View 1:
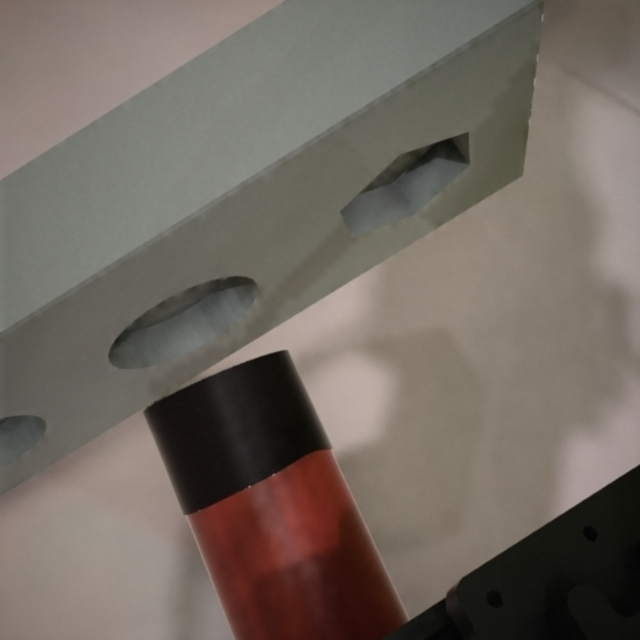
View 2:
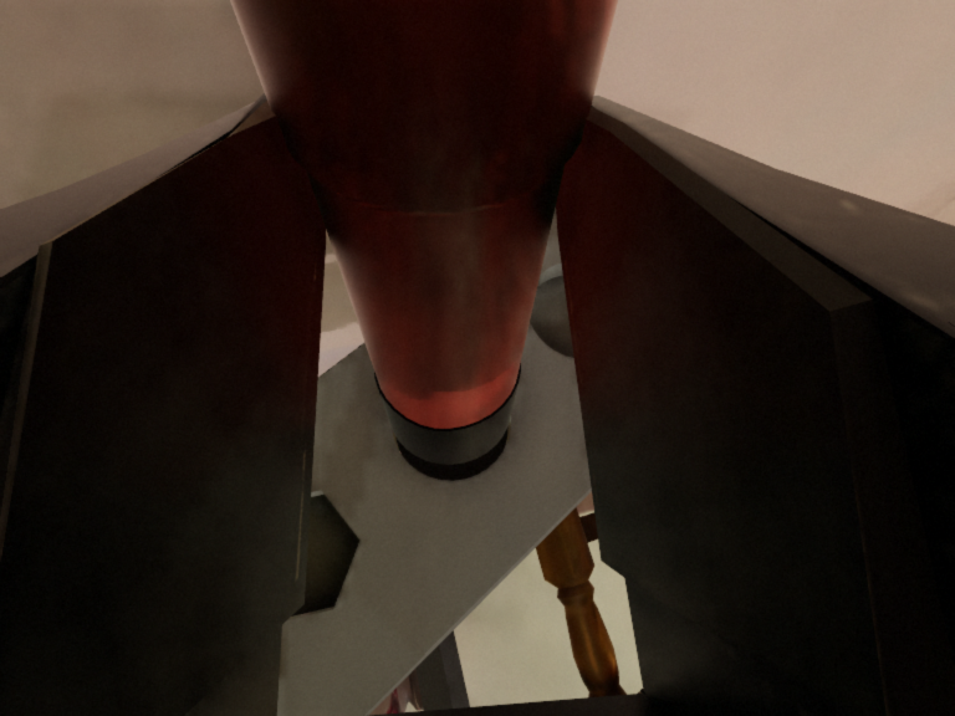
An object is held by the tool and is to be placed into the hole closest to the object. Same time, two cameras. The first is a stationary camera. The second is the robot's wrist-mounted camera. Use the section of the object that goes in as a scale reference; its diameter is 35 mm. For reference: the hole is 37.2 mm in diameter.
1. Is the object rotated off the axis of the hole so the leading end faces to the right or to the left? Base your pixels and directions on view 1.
Right

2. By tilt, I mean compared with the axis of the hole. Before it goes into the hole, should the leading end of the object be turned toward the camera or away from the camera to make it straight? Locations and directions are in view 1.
away

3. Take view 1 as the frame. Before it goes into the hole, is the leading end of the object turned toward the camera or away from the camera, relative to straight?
toward

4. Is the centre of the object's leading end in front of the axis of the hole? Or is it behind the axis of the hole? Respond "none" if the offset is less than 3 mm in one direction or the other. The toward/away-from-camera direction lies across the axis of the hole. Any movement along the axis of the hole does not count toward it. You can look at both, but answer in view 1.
none

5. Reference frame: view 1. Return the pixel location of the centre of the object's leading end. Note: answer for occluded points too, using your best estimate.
[216, 380]

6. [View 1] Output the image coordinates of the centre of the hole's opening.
[185, 324]

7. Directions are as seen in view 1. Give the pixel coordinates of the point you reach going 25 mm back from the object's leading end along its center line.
[260, 485]

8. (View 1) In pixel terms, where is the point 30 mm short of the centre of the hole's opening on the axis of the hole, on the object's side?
[247, 438]

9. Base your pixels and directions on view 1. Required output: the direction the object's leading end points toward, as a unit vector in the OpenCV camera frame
[-0.40, -0.91, 0.10]

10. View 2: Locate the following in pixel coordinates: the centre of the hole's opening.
[451, 419]

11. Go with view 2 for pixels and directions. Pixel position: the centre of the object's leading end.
[450, 406]

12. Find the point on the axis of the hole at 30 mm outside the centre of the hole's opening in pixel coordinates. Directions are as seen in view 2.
[450, 392]

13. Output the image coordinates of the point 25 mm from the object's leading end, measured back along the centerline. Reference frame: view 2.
[447, 359]

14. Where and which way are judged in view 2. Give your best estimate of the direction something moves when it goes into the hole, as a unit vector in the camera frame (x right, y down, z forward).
[-0.04, 0.35, 0.94]

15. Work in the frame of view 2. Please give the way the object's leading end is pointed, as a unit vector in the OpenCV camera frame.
[-0.02, 0.54, 0.84]

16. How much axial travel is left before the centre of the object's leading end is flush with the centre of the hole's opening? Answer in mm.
15.0 mm

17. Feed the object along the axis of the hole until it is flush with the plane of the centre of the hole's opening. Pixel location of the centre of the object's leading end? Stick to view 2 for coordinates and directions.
[450, 418]

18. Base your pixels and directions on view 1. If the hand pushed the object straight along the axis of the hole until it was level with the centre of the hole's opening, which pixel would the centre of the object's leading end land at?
[186, 324]
